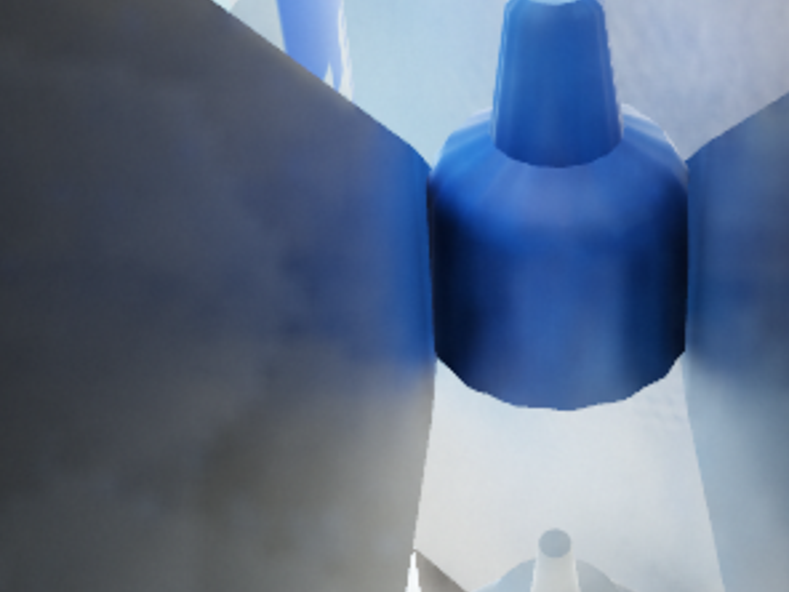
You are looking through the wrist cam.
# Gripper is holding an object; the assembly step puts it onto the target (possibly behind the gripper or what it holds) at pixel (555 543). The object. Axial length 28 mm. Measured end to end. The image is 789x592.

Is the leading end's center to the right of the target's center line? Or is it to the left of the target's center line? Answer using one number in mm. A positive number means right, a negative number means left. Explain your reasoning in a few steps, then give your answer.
Leading end at [559, 316], target at [555, 543]
Gap along the axis ≈ 31.9 mm
Pushed straight on, it lands at [559, 541]
Its miss has a component of 4.4 px right
Scale that way ≈ 10.95 px/mm
Offset = 4.4 / 10.95 = 0.4 mm
Answer: +0.4
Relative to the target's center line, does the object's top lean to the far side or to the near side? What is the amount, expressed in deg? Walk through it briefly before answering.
If it were straight, the object would be seen about 40° from end-on
It's seen about 49° from end-on
Its top leans 49 - 40 = 9° to the far side, so its leading end points to the near side
Answer: Far side, 9 degrees
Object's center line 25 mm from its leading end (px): [555, 27]
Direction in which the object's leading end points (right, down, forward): [0.04, 0.81, 0.58]
